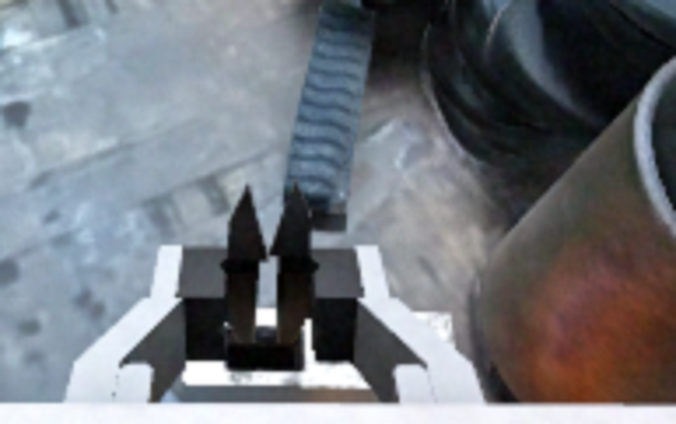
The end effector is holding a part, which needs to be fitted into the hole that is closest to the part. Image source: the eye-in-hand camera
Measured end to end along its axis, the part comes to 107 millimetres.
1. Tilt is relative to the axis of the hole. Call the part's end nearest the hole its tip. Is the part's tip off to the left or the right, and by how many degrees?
The right, 5°
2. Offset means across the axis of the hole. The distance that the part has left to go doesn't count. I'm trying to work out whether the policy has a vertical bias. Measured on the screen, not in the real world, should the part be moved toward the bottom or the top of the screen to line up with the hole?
Bottom
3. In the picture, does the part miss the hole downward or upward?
It misses upward in the picture.
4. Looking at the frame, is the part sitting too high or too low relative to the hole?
Too high
